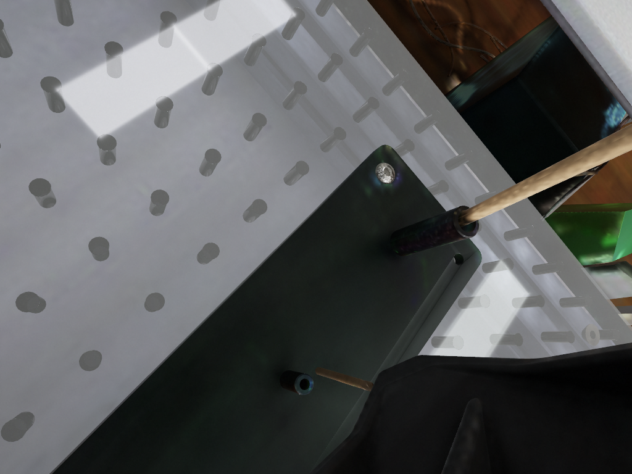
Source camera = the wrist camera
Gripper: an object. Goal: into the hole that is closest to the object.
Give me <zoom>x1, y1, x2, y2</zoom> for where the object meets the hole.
<zoom>270, 320, 370, 420</zoom>
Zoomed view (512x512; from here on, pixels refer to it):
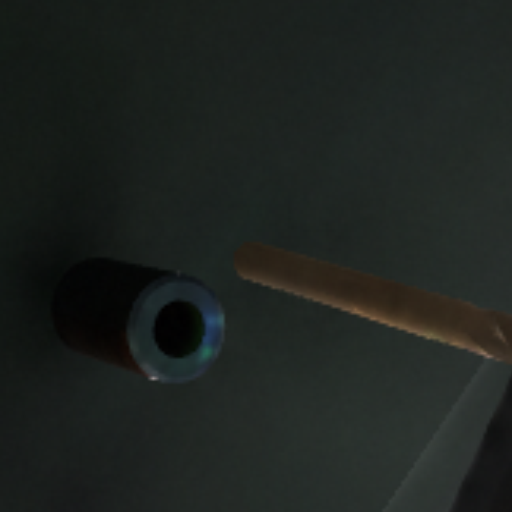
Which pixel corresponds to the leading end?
[248, 259]
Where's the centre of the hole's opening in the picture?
[178, 329]
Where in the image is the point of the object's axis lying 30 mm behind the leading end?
[492, 334]
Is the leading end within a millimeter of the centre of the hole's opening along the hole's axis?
yes
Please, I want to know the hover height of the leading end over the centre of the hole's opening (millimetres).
0.3 mm
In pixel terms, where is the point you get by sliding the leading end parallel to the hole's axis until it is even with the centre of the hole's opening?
[246, 258]
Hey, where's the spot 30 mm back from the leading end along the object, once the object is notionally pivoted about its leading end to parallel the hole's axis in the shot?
[490, 303]
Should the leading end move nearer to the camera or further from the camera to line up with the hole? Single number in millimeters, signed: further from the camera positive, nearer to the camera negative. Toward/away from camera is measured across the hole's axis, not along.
-3.5
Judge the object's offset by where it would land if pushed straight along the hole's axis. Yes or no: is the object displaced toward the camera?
No
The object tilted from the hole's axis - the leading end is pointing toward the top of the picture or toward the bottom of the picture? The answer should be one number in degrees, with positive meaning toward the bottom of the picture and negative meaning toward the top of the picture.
-2.8
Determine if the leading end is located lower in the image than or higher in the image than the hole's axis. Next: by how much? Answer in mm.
higher, 4.9 mm
